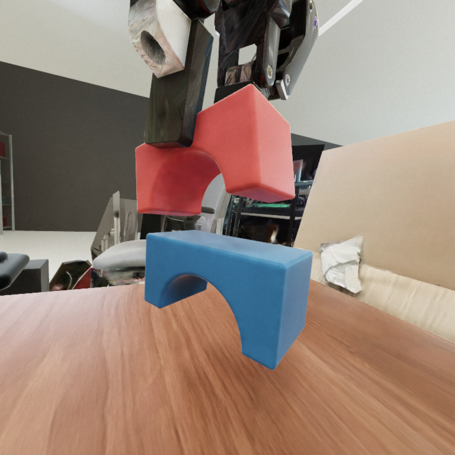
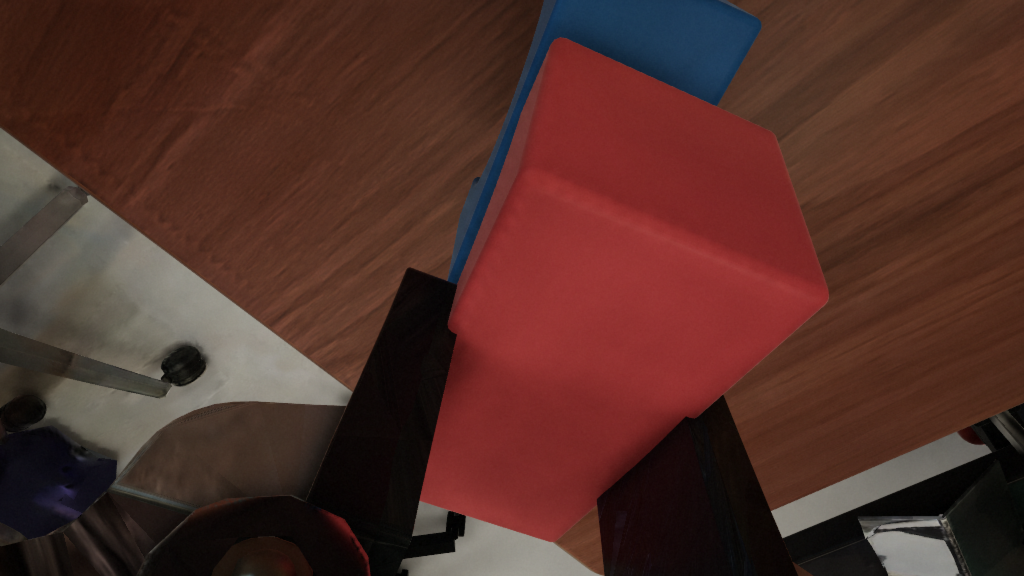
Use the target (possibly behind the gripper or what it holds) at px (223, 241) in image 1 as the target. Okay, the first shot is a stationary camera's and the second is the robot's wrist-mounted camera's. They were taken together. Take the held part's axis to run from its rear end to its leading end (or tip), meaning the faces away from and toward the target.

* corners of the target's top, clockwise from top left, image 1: [144, 232], [194, 229], [314, 250], [285, 265]
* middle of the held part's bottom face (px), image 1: [210, 206]
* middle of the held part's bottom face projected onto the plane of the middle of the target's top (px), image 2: [560, 217]
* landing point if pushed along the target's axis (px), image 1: [208, 237]

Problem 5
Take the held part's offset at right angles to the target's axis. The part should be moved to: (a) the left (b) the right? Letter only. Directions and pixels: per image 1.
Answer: b
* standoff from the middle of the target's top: 13 mm
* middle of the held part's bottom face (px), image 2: [564, 256]
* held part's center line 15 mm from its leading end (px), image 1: [208, 170]
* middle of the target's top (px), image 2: [583, 175]
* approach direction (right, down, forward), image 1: [-0.07, 0.99, 0.11]
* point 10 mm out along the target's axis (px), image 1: [225, 215]
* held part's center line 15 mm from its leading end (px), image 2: [555, 329]

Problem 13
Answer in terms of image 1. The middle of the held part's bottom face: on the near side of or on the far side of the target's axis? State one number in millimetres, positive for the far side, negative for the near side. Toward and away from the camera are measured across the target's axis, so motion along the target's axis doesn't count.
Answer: 6

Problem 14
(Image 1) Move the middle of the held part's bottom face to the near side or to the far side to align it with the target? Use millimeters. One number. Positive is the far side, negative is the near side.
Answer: -6
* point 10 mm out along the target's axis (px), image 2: [589, 202]

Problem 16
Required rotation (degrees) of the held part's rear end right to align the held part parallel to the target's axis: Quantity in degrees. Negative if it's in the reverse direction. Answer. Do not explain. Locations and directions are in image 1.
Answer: 7.0

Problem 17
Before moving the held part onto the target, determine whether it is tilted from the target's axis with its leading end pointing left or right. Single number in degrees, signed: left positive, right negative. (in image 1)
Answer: -7.0

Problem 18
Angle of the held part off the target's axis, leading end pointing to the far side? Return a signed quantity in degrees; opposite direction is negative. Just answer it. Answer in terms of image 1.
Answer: -10.0

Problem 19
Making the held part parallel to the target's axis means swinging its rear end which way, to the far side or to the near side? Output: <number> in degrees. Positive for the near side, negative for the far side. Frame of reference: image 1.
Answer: 10.0

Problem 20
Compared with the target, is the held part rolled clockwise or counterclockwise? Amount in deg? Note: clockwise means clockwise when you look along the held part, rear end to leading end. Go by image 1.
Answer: 1.0° clockwise

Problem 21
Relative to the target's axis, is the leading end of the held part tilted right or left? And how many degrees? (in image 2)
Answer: 9.1° right

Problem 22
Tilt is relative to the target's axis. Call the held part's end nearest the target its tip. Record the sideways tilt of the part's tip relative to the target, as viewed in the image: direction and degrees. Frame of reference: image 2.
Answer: Right, 9.1°

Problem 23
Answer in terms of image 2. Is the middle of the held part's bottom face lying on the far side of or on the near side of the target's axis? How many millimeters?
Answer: 7 mm to the far side
